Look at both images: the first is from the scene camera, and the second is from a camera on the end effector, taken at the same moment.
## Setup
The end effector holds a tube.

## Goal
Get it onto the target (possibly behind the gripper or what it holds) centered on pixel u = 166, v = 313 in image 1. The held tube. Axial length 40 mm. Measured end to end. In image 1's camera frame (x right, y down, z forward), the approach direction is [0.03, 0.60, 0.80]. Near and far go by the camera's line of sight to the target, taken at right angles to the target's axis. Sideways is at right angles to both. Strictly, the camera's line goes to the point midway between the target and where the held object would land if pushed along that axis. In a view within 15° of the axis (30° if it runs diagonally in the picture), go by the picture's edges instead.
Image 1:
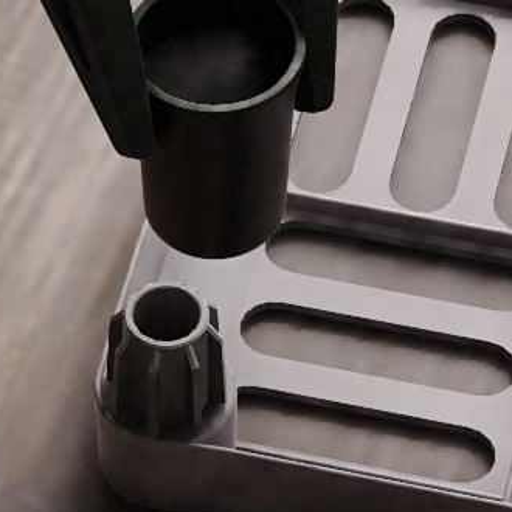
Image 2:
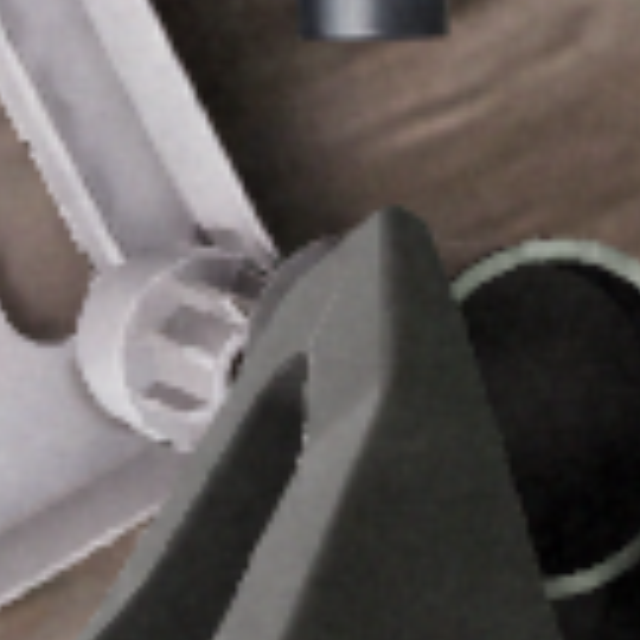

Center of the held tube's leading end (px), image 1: (215, 208)
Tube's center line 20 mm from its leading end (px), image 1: (214, 127)
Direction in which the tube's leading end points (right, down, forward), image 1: [0.04, 0.58, 0.81]
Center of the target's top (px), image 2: (278, 379)
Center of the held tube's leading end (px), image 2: (354, 350)
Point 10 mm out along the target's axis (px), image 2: (310, 394)
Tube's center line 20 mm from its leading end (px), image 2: (444, 381)
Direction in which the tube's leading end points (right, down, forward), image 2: [-0.42, -0.10, 0.90]
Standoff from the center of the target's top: 30.3 mm
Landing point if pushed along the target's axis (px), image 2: (251, 311)
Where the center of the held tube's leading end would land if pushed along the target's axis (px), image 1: (213, 325)
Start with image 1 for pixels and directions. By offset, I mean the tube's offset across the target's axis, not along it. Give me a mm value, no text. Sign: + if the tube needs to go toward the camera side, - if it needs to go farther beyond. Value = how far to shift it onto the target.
-2.6
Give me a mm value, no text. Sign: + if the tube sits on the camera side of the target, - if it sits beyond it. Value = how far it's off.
2.6
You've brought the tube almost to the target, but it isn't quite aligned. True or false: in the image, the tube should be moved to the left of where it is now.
True
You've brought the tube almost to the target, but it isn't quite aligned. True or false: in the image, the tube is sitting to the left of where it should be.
False
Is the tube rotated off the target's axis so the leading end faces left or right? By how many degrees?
1° right
